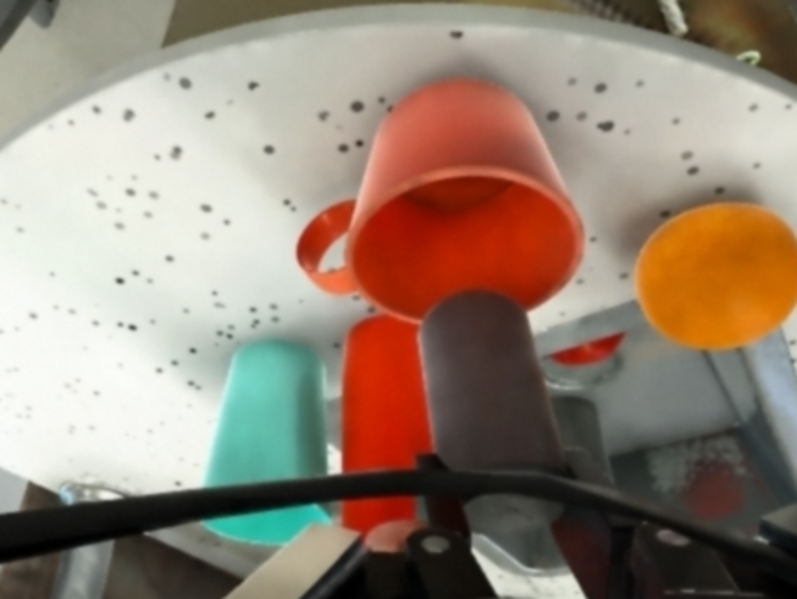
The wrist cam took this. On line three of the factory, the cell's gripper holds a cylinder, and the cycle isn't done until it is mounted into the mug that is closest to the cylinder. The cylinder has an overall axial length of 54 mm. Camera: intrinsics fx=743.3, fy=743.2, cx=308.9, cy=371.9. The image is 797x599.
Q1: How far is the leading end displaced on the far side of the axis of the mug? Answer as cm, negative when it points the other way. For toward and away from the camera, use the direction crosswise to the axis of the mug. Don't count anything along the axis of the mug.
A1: 1.24

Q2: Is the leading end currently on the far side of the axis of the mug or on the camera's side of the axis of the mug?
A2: far side

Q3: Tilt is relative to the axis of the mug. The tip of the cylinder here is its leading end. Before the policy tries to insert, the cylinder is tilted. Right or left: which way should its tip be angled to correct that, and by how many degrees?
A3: Right, 5 degrees

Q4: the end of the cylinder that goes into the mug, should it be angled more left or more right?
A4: right

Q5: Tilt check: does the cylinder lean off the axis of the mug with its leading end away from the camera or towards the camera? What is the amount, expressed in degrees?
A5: 3° away

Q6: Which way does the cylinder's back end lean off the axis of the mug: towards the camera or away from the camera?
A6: towards
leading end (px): [470, 319]
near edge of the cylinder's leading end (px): [468, 286]
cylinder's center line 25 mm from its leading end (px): [486, 399]
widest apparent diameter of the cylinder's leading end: 99 px
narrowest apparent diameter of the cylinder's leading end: 62 px
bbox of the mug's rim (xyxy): [353, 175, 573, 324]
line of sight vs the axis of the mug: 48°
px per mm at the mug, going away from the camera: 2.7
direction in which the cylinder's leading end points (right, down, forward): [-0.02, -0.79, 0.61]
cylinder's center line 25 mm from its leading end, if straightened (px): [476, 403]
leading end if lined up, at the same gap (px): [463, 288]
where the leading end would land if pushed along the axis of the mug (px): [468, 290]
